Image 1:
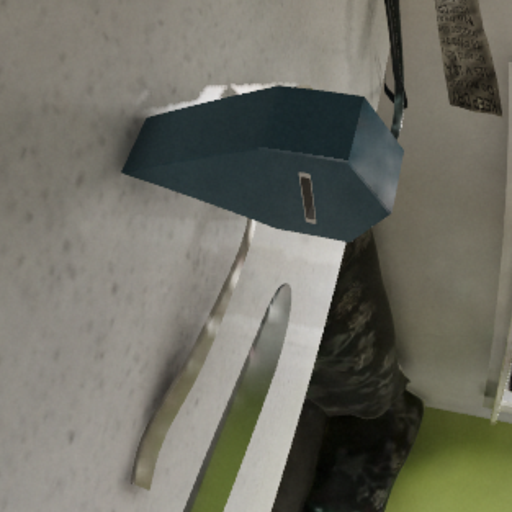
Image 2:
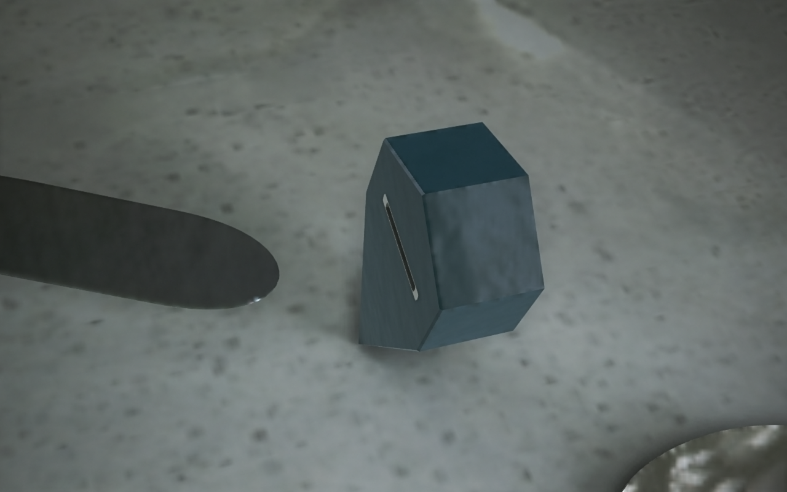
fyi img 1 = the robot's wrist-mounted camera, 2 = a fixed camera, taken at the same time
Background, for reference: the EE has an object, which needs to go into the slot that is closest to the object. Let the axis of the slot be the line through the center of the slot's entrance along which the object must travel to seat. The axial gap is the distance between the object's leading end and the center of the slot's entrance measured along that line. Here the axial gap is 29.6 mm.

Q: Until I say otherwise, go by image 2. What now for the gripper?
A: Tilt the object's back end 23 deg down in the image and 8 deg toward the camera, pivoting on its leading end. Twist it 3 deg clockwise, as seen from its back end. Shift the object 1.8 mm up in the image and 2.9 mm away from the camera. Then push it straight in.

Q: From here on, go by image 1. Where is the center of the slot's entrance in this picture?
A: (308,199)

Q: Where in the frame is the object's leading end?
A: (290,292)

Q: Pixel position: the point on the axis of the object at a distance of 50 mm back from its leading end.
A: (235,434)

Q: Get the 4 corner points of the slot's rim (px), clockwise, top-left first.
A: (300,176), (309,178), (315,220), (306,218)

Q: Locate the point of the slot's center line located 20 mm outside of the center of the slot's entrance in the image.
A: (291,256)

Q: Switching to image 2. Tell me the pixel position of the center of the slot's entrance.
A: (400,246)

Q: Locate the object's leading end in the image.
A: (278,278)

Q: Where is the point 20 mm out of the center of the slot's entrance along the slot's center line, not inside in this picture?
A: (316,262)

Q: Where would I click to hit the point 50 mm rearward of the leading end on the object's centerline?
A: (48,231)

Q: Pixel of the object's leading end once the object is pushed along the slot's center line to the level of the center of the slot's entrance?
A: (405,253)

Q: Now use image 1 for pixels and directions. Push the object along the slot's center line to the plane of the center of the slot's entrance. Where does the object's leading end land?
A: (315,205)

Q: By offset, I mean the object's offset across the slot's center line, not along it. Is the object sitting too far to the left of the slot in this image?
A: No

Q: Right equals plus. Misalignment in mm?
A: 2.5 mm
